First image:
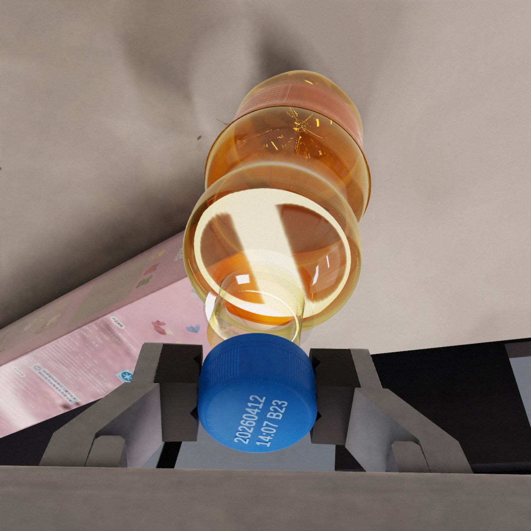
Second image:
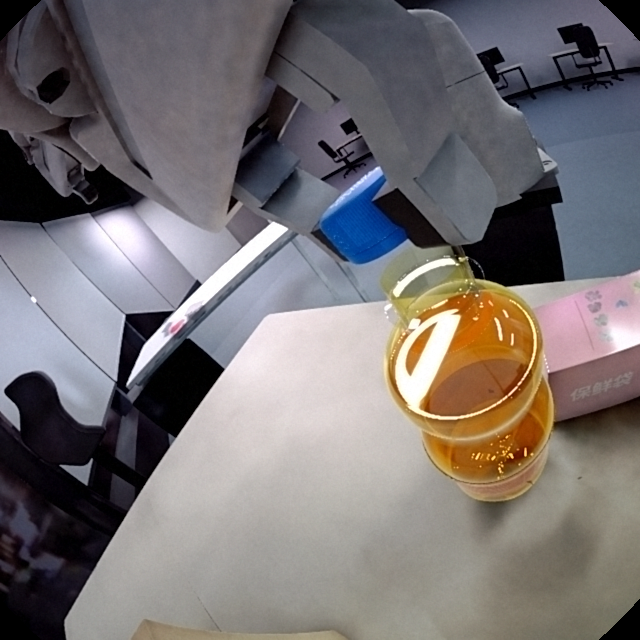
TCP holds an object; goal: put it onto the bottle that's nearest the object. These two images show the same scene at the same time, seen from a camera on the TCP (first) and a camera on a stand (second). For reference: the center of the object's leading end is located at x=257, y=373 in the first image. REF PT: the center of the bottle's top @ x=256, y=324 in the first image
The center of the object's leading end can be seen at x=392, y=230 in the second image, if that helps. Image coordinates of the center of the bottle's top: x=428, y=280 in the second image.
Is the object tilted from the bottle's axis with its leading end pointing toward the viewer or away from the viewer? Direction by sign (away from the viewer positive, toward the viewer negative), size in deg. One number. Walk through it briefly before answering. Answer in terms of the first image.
Leading end at x=257, y=373
10 mm back along its center line: x=257, y=404
If it were straight, that would be at x=251, y=405
The difference has a component of 2.0 px toward the viewer
At about 2.66 px/mm, that's 2.0 / 2.66 = 0.8 mm
Its rear end leans asin(0.8 / 10) = 5° that way, so its leading end points away from the viewer
Answer: 5

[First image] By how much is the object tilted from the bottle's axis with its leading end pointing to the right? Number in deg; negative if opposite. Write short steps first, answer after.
Leading end at x=257, y=373
10 mm back along its center line: x=257, y=404
If it were straight, that would be at x=251, y=405
The difference has a component of 5.8 px to the right
At about 4.25 px/mm, that's 5.8 / 4.25 = 1.4 mm
Its rear end leans asin(1.4 / 10) = 8° that way, so its leading end points to the left
Answer: -8

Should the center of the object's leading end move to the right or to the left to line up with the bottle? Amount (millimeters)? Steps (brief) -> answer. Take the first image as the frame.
Leading end at x=257, y=373, bottle at x=256, y=324
Gap along the axis ≈ 17.6 mm
Pushed straight on, it lands at x=266, y=325
Its miss has a component of 10.6 px to the right
Scale that way ≈ 3.59 px/mm
Offset = 10.6 / 3.59 = 3.0 mm
Answer: left, 3.0 mm
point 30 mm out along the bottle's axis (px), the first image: x=236, y=412
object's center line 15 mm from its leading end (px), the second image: x=355, y=186
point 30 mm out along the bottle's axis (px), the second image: x=375, y=188
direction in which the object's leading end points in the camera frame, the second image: [0.67, 0.66, 0.34]
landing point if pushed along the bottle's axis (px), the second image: x=420, y=280

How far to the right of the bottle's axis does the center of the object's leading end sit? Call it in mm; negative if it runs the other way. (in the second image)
-2.0

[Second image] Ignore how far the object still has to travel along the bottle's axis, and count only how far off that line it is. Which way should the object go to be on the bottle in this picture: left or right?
right
